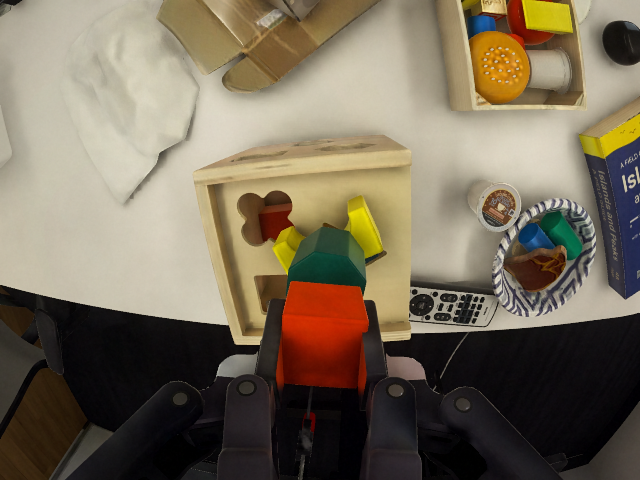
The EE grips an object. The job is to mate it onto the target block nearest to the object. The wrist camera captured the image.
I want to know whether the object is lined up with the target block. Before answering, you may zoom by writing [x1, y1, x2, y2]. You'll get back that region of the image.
[190, 220, 390, 420]
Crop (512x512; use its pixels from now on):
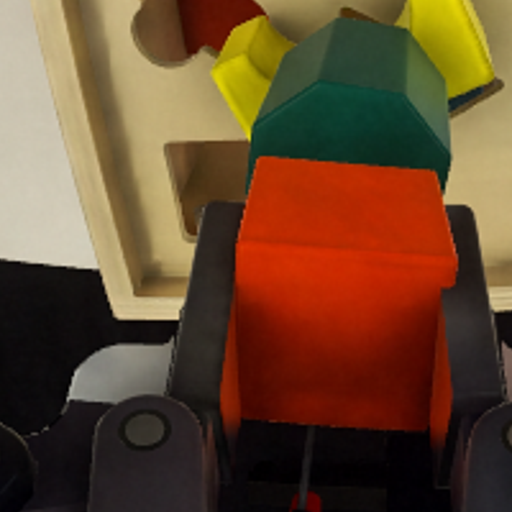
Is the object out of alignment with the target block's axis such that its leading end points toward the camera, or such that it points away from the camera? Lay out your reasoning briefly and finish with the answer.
Leading end at (339,244)
20 mm back along its center line: (338,311)
If it were straight, that would be at (329,322)
The difference has a component of 11.6 px toward the camera
At about 5.23 px/mm, that's 11.6 / 5.23 = 2.2 mm
Its back end leans asin(2.2 / 20) = 6° that way, so its leading end points away from the camera
Final answer: away
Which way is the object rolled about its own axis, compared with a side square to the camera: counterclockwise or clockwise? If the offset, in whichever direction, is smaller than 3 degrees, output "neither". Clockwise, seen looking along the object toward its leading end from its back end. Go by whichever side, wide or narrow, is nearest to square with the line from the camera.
clockwise
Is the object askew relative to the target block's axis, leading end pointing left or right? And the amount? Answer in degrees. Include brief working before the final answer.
Leading end at (339,244)
20 mm back along its center line: (338,311)
If it were straight, that would be at (329,322)
The difference has a component of 7.7 px right
At about 6.97 px/mm, that's 7.7 / 6.97 = 1.1 mm
Its back end leans asin(1.1 / 20) = 3° that way, so its leading end points left
Final answer: 3 degrees left
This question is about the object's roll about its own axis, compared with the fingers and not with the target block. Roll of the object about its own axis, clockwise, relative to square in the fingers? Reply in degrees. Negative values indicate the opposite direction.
4
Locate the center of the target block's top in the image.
(345,180)
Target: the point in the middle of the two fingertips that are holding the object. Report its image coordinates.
(339,249)
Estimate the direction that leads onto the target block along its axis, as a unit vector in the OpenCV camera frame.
[0.08, -0.37, 0.92]
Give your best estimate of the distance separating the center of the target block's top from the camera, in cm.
15.9 cm
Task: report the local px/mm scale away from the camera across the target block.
4.5
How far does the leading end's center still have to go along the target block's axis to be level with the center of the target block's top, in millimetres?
22.7 mm
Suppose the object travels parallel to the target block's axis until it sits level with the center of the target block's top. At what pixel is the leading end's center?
(348,175)
